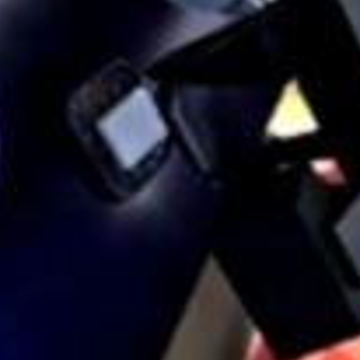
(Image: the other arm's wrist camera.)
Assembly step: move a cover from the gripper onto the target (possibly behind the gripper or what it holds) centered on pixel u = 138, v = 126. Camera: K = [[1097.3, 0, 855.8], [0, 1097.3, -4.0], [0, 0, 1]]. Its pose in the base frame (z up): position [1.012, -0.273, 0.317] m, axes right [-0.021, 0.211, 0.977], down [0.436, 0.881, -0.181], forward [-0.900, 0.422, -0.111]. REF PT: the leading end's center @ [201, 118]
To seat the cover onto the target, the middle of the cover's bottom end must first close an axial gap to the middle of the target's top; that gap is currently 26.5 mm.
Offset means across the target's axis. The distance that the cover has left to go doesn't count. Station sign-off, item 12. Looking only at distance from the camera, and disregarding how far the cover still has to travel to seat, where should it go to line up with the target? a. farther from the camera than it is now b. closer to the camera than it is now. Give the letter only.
a

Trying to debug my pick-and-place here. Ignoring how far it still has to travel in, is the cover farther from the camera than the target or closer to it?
Closer

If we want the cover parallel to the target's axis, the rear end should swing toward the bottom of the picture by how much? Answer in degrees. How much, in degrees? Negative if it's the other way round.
2
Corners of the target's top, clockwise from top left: [102, 120], [145, 84], [172, 131], [131, 169]

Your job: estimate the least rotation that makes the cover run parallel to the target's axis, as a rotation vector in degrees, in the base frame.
[0, 5, 0]
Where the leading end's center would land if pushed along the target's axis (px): [133, 131]
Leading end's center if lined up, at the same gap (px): [207, 113]
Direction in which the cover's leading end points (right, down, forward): [-0.97, 0.22, 0.04]
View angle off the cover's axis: 57 degrees

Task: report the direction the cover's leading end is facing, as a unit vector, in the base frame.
[0.08, 0.00, -1.00]

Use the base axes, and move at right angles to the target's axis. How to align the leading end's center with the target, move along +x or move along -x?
-x
